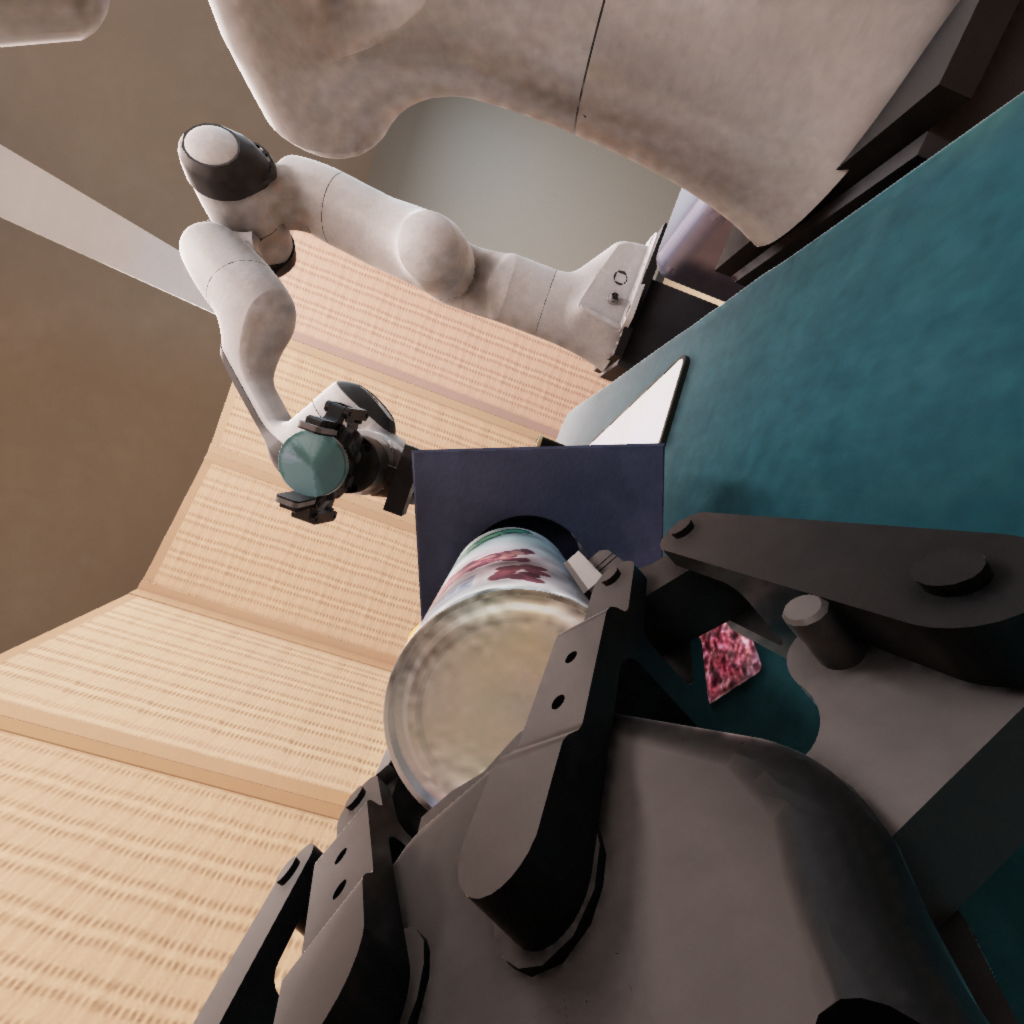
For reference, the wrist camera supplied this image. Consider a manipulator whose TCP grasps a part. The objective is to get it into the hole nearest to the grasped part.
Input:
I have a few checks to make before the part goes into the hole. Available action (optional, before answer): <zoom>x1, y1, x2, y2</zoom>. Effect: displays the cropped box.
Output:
<zoom>340, 380, 750, 790</zoom>
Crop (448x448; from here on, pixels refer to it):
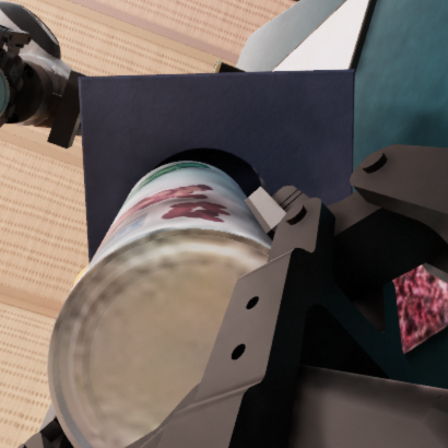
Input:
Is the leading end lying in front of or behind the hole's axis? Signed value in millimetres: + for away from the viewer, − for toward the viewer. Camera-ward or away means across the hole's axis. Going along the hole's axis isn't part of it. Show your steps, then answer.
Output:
Leading end at x=186, y=226, hole at x=203, y=217
Gap along the axis ≈ 2.2 mm
Pushed straight in, it lands at x=186, y=224
Its miss has a component of 5.4 px away from the viewer
Scale that way ≈ 1.95 px/mm
Offset = 5.4 / 1.95 = 2.8 mm
So: 2.8
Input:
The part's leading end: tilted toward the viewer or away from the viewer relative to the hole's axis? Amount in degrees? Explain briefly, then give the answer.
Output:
If it were straight, the part would be seen about 18° from end-on
It's seen about 16° from end-on
Its rear end leans 18 - 16 = 2° toward the viewer, so its leading end points away from the viewer
So: 2° away
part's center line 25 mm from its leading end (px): x=187, y=242
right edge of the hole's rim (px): x=273, y=210
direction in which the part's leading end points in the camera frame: [-0.01, -0.09, 1.00]
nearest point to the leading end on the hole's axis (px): x=203, y=218
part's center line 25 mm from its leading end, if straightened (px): x=187, y=244
